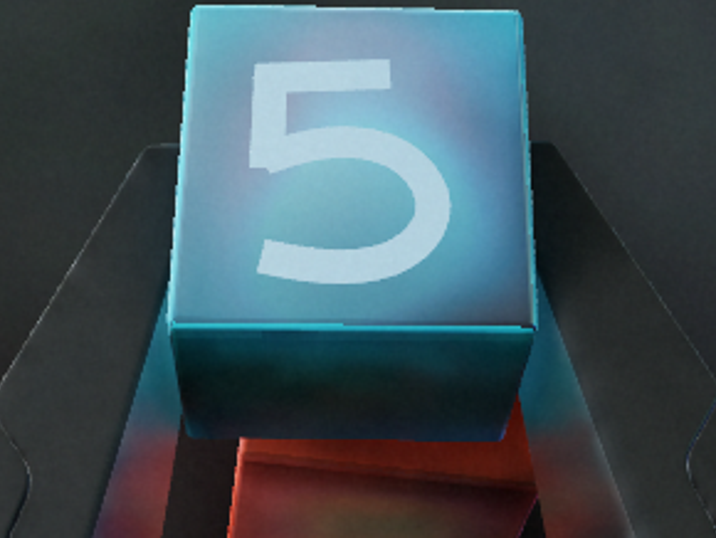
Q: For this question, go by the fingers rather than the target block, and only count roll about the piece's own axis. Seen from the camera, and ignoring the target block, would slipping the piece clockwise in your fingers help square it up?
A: No

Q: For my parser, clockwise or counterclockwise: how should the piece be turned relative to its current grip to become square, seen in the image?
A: counterclockwise

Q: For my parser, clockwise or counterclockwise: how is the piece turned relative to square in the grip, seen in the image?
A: clockwise

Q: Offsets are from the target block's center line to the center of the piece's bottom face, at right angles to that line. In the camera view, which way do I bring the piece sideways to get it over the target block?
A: To the right

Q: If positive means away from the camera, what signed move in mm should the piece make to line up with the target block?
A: +1.4 mm

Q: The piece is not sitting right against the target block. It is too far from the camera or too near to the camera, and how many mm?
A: Too near to the camera, by 1.4 mm.

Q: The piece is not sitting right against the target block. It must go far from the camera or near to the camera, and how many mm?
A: Far from the camera, by 1.4 mm.

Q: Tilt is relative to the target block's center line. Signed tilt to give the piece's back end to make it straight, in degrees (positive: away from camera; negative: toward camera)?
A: +7°

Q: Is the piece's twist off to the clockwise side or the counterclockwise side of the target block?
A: counterclockwise

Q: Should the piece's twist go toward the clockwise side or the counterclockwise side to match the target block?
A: clockwise

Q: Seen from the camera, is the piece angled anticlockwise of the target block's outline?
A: Yes

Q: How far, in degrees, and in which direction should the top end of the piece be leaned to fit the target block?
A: 3° to the right

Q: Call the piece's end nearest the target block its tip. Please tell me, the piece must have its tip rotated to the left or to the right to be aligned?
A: To the left.

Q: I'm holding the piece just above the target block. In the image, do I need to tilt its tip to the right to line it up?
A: No
